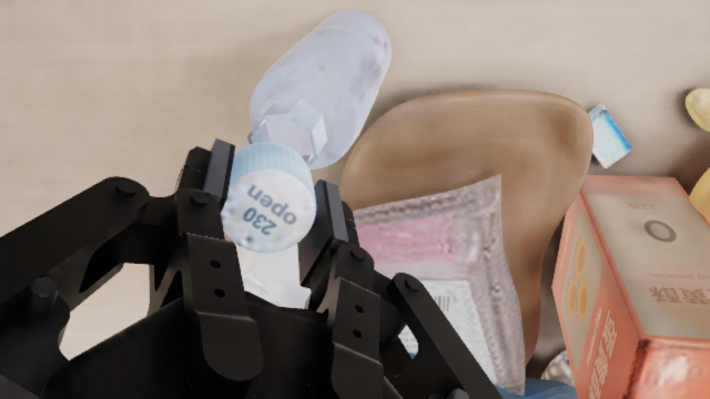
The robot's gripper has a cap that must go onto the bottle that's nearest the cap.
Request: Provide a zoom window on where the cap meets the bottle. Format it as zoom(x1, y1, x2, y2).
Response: zoom(190, 80, 360, 250)
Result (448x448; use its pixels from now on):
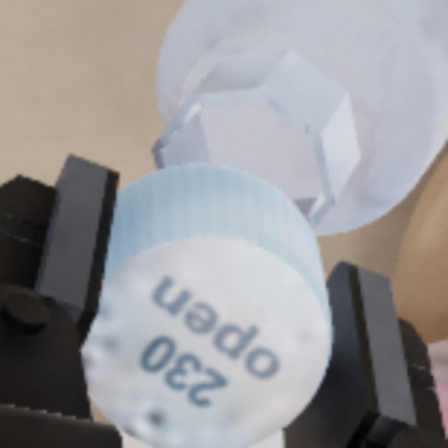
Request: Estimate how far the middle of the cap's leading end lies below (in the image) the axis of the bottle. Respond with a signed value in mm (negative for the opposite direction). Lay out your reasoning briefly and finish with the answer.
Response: Leading end at [199, 275], bottle at [242, 175]
Gap along the axis ≈ 20.6 mm
Pushed straight on, it lands at [241, 214]
Its miss has a component of 39.4 px toward the bottom of the picture
Scale that way ≈ 6.12 px/mm
Offset = 39.4 / 6.12 = 6.4 mm
So: 6.4
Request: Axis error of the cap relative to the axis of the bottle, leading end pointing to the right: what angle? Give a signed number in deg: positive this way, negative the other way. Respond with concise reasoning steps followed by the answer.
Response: Leading end at [199, 275]
20 mm back along its center line: [204, 341]
If it were straight, that would be at [151, 345]
The difference has a component of 50.7 px to the right
At about 7.57 px/mm, that's 50.7 / 7.57 = 6.7 mm
Its back end leans asin(6.7 / 20) = 20° that way, so its leading end points to the left
So: -20
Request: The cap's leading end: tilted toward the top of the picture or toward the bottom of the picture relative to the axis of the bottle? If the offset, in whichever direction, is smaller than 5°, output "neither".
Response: neither
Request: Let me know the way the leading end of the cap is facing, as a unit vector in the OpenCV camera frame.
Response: [-0.17, -0.44, 0.88]
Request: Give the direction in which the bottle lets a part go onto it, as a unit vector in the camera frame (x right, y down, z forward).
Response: [0.17, -0.47, 0.87]
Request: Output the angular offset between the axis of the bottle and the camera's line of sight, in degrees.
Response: 28°
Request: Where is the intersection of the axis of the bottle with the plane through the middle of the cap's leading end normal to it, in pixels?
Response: [200, 233]
